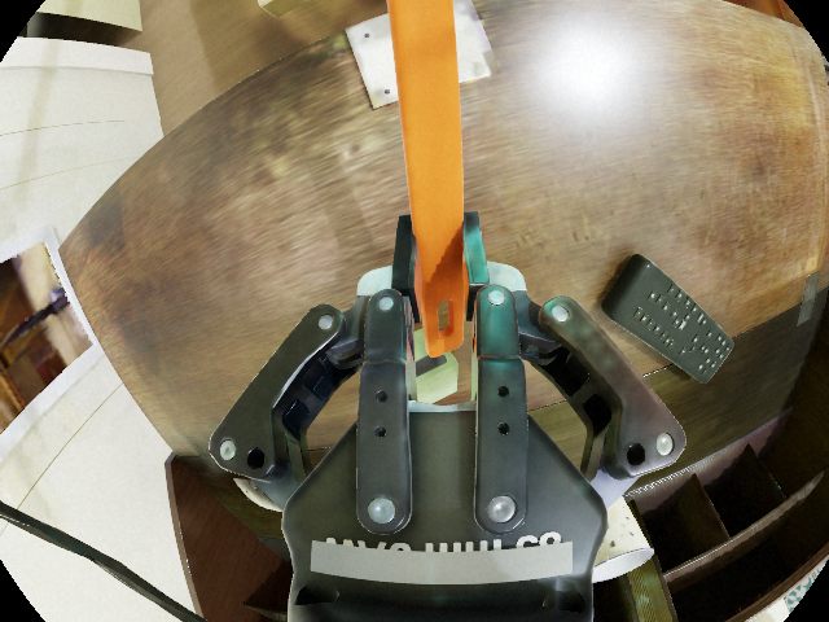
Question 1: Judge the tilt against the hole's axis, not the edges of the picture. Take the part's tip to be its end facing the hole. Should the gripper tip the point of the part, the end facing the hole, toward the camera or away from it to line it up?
Away from it
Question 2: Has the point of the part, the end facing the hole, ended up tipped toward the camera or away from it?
Toward the camera
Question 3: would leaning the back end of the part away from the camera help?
no
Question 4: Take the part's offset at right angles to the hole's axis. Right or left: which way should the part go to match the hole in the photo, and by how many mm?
Left, 12.5 mm
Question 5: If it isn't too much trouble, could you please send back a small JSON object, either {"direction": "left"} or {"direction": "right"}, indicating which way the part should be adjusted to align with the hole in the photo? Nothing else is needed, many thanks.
{"direction": "left"}
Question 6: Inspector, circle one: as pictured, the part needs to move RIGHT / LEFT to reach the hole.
Left
